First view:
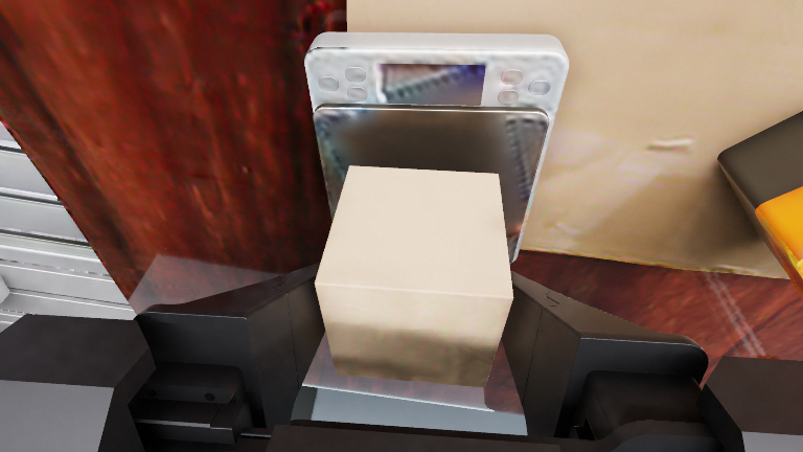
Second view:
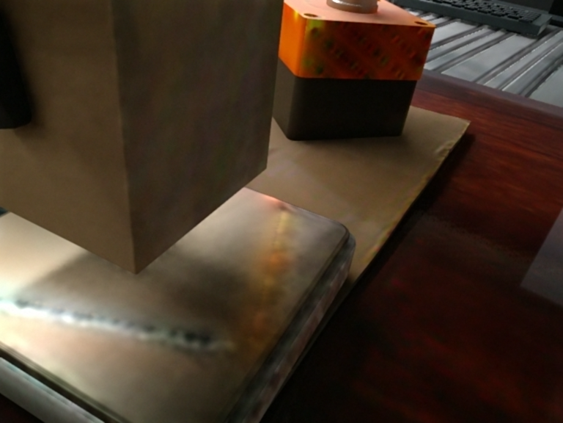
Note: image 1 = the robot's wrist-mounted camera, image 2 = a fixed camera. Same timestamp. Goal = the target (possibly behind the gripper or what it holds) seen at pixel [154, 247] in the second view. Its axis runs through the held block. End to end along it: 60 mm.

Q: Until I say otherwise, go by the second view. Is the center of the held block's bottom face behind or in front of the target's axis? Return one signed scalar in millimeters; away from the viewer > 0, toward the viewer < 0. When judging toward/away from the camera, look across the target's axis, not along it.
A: 3
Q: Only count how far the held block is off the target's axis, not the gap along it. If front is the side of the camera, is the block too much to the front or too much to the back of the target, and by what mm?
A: Too much to the back, 3 mm.
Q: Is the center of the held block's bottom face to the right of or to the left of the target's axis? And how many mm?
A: Left, 7 mm
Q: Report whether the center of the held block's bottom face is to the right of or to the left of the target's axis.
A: Left
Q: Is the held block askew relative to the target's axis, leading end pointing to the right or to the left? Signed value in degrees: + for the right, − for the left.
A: 1.0
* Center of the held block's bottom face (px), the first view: [420, 222]
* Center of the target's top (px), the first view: [426, 200]
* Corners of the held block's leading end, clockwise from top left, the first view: [349, 164], [498, 173], [479, 270], [359, 261]
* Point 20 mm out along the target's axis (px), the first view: [425, 228]
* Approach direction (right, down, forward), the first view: [0.07, -0.70, 0.71]
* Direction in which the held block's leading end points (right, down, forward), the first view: [0.09, -0.70, 0.71]
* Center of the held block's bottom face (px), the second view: [127, 177]
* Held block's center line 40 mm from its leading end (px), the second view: [114, 34]
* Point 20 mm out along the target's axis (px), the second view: [152, 193]
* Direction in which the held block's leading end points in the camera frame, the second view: [-0.11, 0.81, 0.57]
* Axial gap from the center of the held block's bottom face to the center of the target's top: 24 mm
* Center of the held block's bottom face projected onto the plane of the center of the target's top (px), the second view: [132, 241]
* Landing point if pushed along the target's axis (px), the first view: [422, 188]
